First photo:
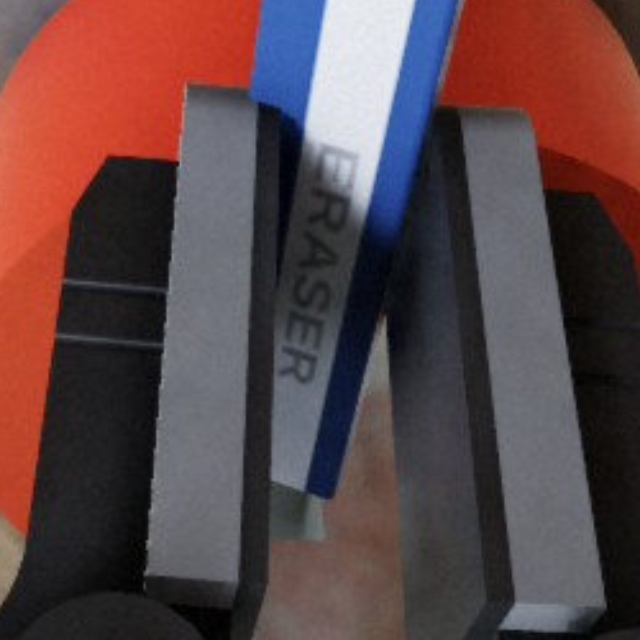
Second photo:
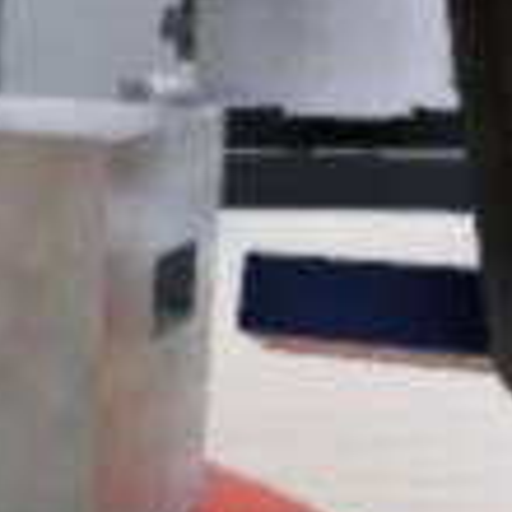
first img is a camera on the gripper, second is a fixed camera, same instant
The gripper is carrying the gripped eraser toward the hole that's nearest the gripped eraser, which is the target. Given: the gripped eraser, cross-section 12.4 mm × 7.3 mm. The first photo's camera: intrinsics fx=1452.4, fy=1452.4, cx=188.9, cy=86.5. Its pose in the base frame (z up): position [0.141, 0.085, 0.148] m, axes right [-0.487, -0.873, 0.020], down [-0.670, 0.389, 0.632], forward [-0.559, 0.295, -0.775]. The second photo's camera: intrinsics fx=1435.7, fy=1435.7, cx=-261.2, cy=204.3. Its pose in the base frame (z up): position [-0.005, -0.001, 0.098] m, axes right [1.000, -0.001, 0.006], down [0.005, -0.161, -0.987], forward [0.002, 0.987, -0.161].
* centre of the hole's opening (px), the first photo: [250, 499]
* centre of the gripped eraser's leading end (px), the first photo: [276, 448]
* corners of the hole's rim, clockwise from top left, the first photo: [178, 459], [317, 465], [325, 540], [179, 535]
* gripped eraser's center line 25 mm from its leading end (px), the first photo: [313, 260]
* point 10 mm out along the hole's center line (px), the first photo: [262, 432]
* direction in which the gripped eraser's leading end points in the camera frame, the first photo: [-0.07, 0.75, 0.66]
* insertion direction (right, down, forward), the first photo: [-0.08, 0.77, 0.63]
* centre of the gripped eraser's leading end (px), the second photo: [254, 301]
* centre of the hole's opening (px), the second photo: [175, 288]
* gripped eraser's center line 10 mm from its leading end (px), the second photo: [370, 312]
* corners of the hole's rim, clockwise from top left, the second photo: [155, 257], [197, 236], [193, 316], [150, 343]
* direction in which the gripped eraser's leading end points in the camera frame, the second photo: [-0.83, -0.06, 0.55]
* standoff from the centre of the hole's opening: 8 mm
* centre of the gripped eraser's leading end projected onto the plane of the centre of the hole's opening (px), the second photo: [170, 290]
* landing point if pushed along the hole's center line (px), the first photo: [266, 500]
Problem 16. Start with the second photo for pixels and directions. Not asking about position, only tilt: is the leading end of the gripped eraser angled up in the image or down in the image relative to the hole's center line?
down
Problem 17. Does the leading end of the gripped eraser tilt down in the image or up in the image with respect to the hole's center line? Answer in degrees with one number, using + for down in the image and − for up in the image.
2
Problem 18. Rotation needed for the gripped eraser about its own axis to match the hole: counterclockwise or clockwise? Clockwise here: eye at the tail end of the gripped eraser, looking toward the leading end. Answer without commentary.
counterclockwise
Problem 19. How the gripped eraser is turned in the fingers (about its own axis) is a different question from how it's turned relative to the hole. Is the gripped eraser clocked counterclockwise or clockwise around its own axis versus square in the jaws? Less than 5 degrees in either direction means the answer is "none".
clockwise
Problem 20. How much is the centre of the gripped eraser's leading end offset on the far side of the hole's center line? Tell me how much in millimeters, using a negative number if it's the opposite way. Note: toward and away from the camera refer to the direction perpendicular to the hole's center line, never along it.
-2
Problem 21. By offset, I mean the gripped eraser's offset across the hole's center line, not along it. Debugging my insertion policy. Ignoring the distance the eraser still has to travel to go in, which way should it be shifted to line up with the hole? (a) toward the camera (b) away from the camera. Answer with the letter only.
b
